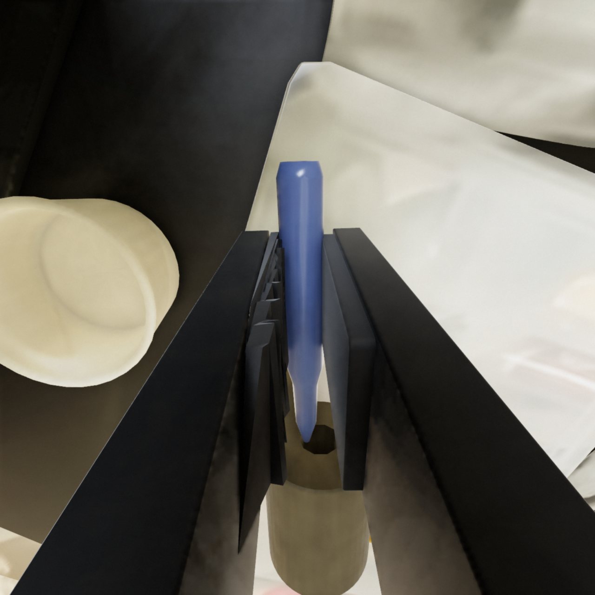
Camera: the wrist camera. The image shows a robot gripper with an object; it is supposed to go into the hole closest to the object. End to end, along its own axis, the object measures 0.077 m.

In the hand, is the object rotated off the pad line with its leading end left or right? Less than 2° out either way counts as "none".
none

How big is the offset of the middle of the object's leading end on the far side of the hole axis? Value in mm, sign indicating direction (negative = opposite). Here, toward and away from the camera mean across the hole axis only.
-4

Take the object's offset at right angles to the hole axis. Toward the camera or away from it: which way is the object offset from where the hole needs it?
Toward

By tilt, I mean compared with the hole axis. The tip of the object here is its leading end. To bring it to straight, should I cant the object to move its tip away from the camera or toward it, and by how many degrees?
Tip toward the camera, 2°

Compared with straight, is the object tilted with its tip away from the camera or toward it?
It's tilted with its tip away from the camera.

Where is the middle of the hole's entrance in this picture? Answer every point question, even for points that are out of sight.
[319, 438]

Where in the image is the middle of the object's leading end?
[306, 439]

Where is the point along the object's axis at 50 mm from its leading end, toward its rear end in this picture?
[302, 284]

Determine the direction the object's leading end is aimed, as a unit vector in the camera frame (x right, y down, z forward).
[0.03, 0.91, 0.41]

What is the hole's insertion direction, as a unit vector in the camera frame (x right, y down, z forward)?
[0.01, 0.93, 0.38]

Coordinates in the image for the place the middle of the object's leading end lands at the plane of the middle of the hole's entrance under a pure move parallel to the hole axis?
[306, 447]

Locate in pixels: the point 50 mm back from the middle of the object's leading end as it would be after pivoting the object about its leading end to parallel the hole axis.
[305, 282]

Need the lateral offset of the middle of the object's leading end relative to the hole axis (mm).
5 mm
